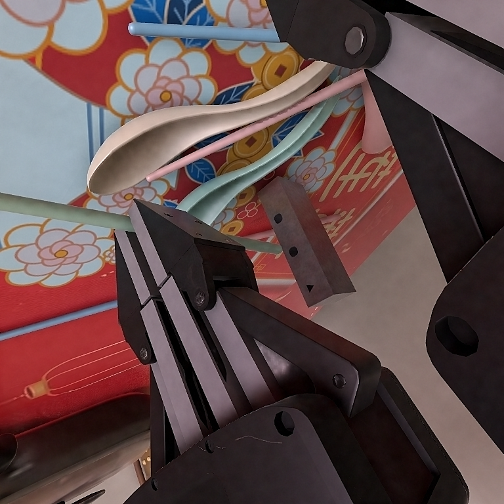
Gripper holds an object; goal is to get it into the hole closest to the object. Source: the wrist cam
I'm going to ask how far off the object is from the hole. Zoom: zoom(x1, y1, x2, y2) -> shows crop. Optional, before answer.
zoom(240, 210, 340, 310)
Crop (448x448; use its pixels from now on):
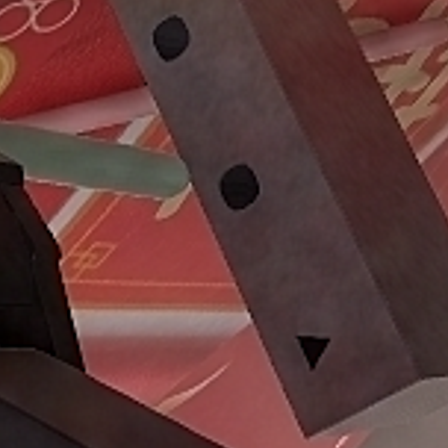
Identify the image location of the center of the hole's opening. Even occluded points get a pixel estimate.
(239, 187)
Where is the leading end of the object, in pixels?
(176, 178)
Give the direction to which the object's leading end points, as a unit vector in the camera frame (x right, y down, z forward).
[0.61, 0.09, 0.79]
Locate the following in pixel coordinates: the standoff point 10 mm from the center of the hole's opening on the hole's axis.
(203, 184)
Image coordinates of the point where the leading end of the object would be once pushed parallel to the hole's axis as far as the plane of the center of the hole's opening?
(255, 184)
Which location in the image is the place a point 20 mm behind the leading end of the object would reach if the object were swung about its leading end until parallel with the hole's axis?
(90, 171)
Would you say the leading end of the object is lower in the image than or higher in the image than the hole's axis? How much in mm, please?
1 mm higher
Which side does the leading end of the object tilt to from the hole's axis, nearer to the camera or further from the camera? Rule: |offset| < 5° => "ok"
ok
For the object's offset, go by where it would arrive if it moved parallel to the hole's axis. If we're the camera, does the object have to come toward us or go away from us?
away from us
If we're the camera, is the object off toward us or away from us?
toward us
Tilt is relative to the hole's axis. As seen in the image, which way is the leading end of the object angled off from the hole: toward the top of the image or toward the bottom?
bottom
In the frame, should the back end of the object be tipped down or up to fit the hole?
down
